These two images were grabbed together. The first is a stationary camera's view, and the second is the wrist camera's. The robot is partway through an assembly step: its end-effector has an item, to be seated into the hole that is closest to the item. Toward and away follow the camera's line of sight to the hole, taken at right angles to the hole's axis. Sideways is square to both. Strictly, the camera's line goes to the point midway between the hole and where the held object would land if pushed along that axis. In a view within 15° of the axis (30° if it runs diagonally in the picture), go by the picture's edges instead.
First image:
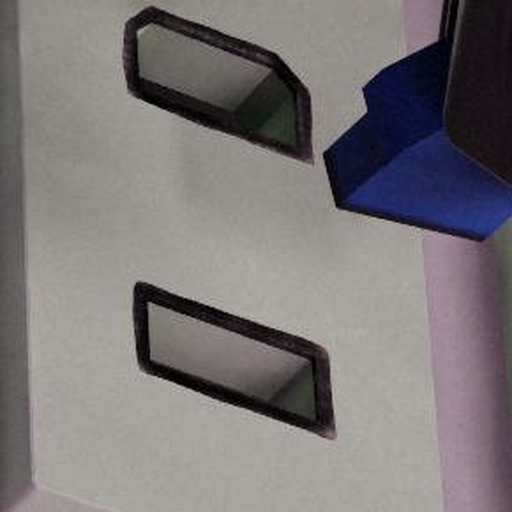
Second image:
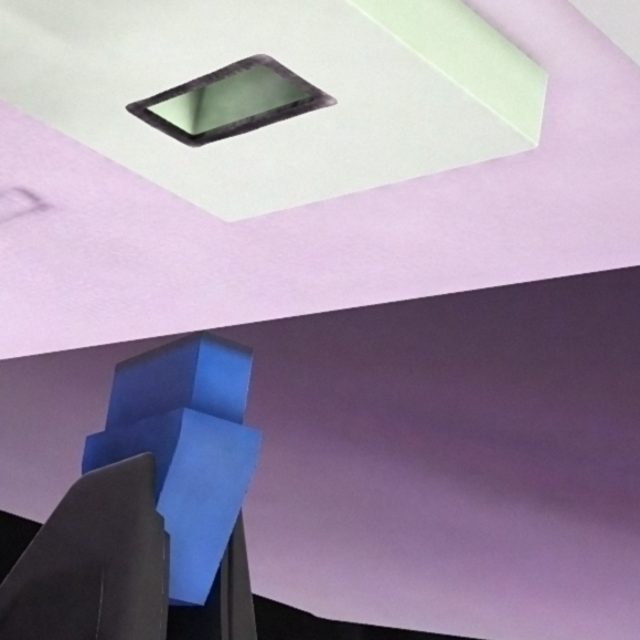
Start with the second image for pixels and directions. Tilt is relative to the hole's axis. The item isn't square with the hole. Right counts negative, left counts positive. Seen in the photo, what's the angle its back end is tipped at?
-2°
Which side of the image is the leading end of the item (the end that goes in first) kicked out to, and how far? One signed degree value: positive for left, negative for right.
2°
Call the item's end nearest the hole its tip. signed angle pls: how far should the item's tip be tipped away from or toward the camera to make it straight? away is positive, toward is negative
-2°
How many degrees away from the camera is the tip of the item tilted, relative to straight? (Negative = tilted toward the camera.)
2°
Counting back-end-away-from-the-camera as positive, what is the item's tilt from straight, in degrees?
-2 degrees
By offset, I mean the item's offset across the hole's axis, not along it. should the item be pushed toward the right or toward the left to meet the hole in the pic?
toward the left
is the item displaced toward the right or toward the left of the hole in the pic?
toward the right
